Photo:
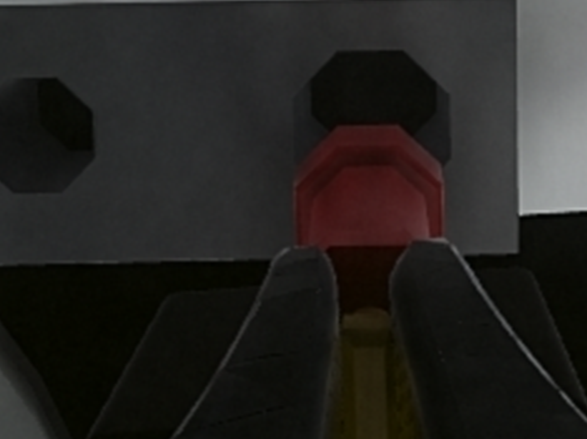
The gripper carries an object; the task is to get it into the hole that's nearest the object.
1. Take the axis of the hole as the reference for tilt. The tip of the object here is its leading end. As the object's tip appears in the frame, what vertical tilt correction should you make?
Tip tilted down
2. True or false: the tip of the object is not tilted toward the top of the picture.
False
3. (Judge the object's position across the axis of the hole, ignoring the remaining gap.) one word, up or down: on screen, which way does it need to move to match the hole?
up
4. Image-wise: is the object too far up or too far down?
Too far down
